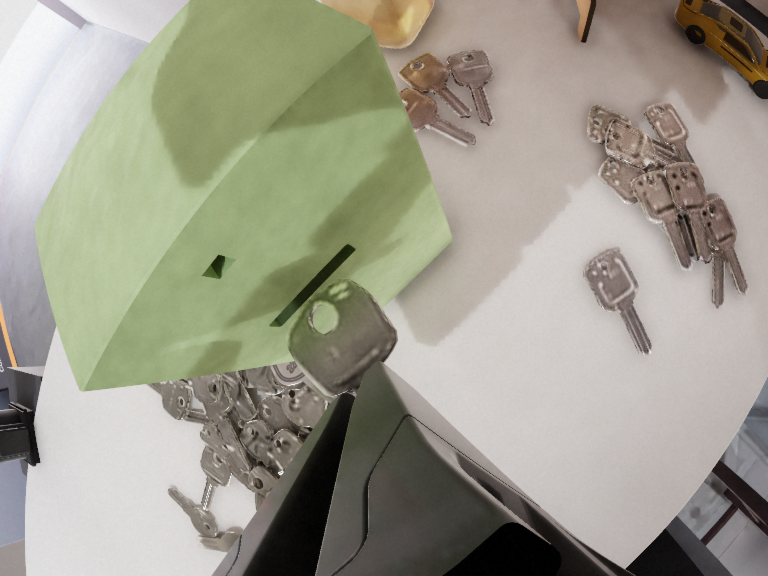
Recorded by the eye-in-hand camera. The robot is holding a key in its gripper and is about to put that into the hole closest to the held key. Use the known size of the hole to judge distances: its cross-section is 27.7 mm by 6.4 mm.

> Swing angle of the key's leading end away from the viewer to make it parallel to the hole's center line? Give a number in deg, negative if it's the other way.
-1

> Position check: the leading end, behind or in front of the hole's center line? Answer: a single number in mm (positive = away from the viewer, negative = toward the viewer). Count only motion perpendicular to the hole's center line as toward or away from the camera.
-3.8

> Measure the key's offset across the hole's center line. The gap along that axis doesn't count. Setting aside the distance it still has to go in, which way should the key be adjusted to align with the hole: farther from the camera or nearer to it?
Farther

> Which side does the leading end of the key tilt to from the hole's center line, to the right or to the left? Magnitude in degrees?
1° right

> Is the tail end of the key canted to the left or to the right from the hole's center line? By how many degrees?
1° left

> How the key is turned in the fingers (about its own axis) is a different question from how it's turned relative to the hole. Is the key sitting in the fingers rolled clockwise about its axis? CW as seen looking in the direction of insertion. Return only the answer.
yes

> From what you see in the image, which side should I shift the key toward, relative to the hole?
The right

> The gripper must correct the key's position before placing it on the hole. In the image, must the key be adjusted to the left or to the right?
To the right

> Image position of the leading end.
(309, 300)

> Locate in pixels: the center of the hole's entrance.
(311, 287)

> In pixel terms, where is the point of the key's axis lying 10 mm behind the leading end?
(335, 334)

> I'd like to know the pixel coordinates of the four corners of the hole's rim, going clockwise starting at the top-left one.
(347, 243), (356, 248), (281, 326), (267, 326)

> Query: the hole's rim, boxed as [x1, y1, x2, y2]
[267, 243, 356, 326]

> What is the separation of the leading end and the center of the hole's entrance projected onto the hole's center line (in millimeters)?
3.6

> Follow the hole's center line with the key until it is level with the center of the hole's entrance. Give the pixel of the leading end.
(299, 289)

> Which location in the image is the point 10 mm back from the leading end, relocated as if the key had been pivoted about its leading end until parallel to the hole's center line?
(336, 334)
